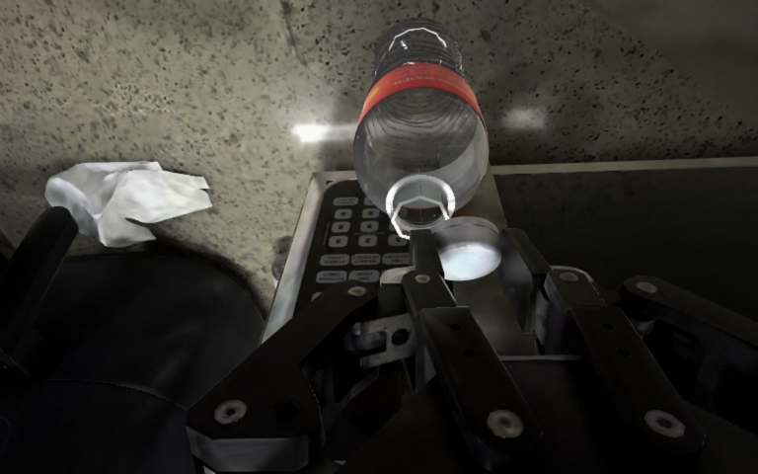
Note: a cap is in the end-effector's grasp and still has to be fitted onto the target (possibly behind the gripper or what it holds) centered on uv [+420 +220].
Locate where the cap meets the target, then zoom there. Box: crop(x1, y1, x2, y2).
crop(340, 110, 560, 330)
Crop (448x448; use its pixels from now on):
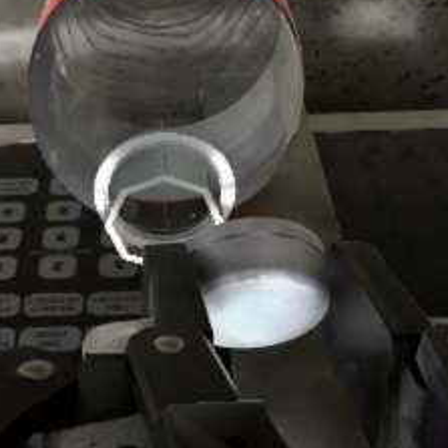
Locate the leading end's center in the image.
(247, 260)
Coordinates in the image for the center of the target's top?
(163, 224)
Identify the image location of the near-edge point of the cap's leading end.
(246, 215)
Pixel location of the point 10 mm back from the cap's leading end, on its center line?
(254, 306)
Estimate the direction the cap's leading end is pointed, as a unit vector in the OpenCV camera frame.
[-0.02, -0.83, 0.56]
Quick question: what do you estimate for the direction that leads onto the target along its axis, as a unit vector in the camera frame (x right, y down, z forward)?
[0.05, -0.63, 0.78]
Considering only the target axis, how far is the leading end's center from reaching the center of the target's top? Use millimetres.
10.0 mm
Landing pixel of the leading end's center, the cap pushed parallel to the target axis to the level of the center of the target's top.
(242, 228)
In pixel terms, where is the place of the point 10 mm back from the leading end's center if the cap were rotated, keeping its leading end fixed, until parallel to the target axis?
(252, 295)
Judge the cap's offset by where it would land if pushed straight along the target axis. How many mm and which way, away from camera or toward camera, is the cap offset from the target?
2.6 mm away from the camera.
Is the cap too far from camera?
Yes
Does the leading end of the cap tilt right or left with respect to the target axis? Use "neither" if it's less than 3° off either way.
neither
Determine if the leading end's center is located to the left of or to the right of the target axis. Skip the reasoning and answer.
right
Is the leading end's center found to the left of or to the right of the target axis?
right
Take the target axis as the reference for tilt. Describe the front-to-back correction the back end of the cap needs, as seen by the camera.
Leaning toward the camera
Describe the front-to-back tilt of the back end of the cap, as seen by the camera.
Leaning away from the camera
